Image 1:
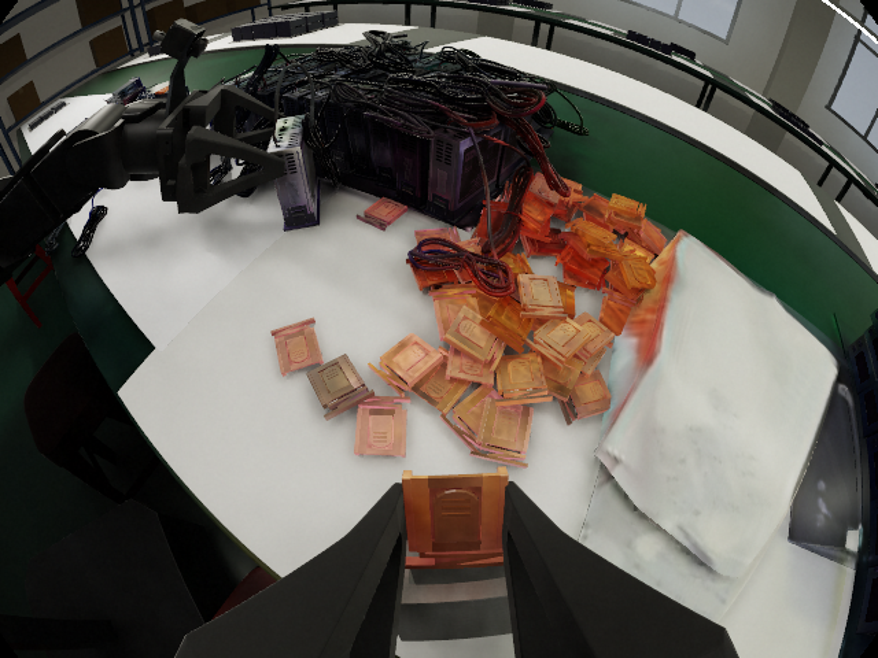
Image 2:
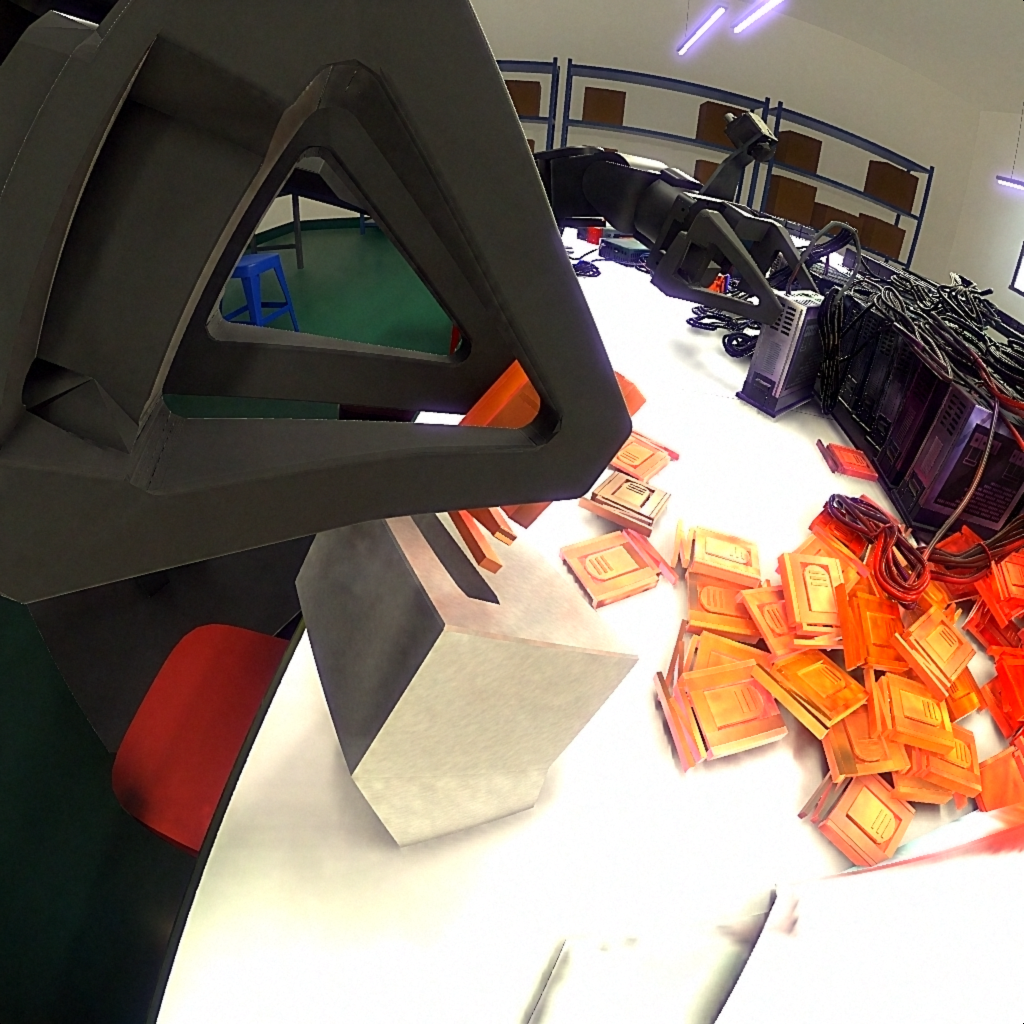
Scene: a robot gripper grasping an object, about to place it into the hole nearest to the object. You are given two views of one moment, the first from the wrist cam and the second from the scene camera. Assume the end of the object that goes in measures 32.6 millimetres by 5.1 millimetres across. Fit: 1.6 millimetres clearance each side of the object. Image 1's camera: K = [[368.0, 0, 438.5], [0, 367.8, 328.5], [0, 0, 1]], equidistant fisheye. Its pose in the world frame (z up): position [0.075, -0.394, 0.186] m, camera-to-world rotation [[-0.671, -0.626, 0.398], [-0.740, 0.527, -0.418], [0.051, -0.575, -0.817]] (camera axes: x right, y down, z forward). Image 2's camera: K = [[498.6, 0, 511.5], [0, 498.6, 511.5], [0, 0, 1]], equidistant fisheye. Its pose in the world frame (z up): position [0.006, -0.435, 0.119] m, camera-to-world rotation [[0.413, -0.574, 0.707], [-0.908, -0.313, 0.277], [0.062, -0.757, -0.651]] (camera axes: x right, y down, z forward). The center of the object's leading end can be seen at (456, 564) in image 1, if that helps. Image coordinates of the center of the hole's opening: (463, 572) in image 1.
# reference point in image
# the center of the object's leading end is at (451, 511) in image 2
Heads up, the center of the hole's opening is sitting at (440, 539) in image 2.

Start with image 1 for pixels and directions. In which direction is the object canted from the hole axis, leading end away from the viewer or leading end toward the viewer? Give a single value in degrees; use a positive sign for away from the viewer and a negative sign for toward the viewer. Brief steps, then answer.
Leading end at (456, 564)
30 mm back along its center line: (455, 491)
If it were straight, that would be at (445, 503)
The difference has a component of 11.7 px away from the viewer
At about 2.49 px/mm, that's 11.7 / 2.49 = 4.7 mm
Its rear end leans asin(4.7 / 30) = 9° that way, so its leading end points toward the viewer
So: -9
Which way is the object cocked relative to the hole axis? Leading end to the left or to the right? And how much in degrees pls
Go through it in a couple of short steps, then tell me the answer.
Leading end at (456, 564)
30 mm back along its center line: (455, 491)
If it were straight, that would be at (445, 503)
The difference has a component of 12.3 px to the right
At about 3.67 px/mm, that's 12.3 / 3.67 = 3.4 mm
Its rear end leans asin(3.4 / 30) = 7° that way, so its leading end points to the left
So: 7° left
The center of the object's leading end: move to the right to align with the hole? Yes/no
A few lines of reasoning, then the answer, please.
Leading end at (456, 564), hole at (463, 572)
Gap along the axis ≈ 5.2 mm
Pushed straight in, it lands at (457, 572)
Its miss has a component of 5.3 px to the left
Scale that way ≈ 3.06 px/mm
Offset = 5.3 / 3.06 = 1.7 mm
So: yes
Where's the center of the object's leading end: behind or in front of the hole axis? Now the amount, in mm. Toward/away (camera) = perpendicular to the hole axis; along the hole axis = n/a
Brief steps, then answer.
Image 1: leading end at (456, 564), hole at (463, 572)
Image 2: leading end at (451, 511), hole at (440, 539)
Let g be the gap along the axis, d the offset away from image 1's camera, and s the offset to the right in image 1
s ≈ -1.7 mm
In image 1 it looks 3.1 mm out along the axis: 0.55 g + 0.83 d + 0.01 s = 3.1
In image 2 it looks 5.4 mm out along the axis: 0.95 g + 0.21 d - 0.24 s = 5.4
Solving: g = 5.2 mm, d = 0.3 mm
So: 0.3 mm behind
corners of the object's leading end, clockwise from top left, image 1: (405, 560), (506, 556), (508, 565), (404, 569)
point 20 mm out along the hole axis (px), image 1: (457, 537)
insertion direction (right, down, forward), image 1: [0.13, 0.94, 0.32]
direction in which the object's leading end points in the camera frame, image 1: [0.03, 0.99, 0.16]
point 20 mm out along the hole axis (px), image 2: (498, 443)
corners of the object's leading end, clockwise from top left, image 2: (418, 462), (432, 471), (495, 574), (477, 565)
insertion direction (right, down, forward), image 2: [-0.52, 0.83, 0.20]
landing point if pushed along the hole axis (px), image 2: (437, 535)
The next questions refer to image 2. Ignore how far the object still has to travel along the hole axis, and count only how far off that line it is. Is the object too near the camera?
No
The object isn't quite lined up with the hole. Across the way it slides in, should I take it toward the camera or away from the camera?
toward
